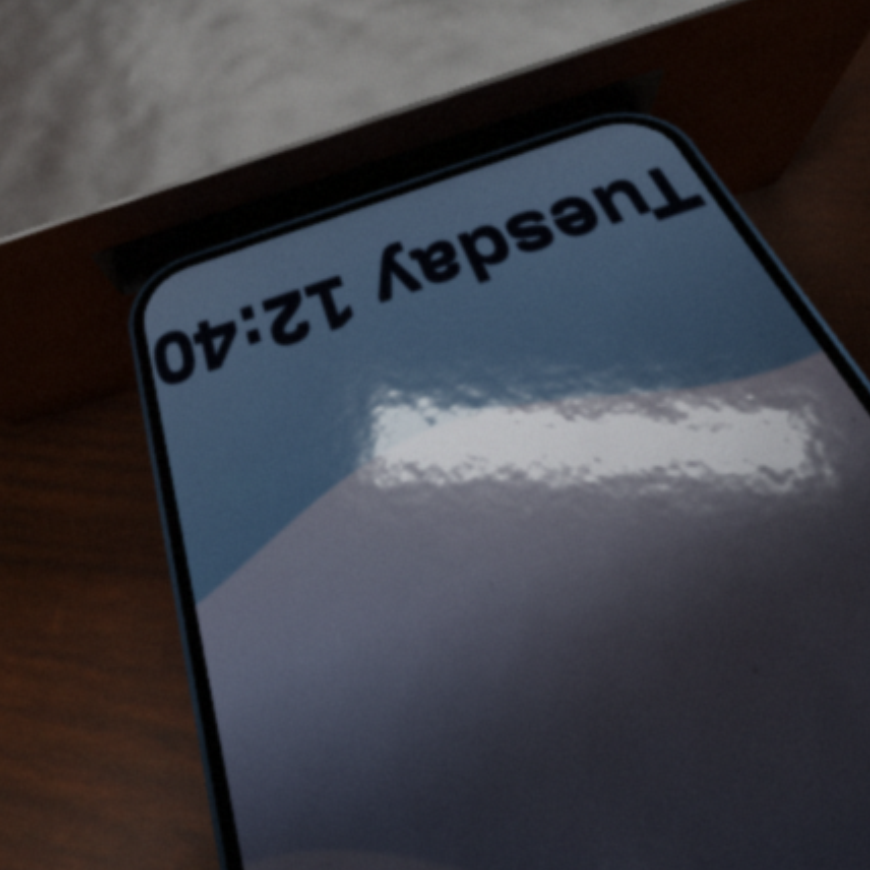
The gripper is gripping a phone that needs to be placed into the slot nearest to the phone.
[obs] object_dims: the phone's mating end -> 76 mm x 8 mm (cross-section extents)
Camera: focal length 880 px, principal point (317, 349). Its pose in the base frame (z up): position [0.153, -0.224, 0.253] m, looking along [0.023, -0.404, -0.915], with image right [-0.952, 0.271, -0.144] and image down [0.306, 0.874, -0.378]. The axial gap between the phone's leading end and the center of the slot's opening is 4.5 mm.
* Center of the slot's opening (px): (378, 188)
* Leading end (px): (390, 205)
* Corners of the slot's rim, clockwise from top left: (88, 254), (665, 66), (645, 127), (122, 296)
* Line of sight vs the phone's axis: 49 degrees
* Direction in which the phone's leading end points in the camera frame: [-0.25, -0.79, 0.56]
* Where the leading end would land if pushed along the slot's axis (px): (380, 178)
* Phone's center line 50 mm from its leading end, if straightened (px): (524, 559)

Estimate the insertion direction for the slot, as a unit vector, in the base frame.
[0.00, -1.00, 0.00]

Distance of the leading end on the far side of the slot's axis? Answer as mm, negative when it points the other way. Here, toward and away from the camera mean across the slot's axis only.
-2.0

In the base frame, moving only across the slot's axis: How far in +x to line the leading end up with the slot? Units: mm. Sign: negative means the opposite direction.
+0.4

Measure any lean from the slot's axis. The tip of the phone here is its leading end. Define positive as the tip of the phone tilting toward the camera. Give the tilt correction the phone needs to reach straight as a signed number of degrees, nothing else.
10

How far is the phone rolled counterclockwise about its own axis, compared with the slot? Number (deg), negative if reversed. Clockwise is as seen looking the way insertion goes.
+1
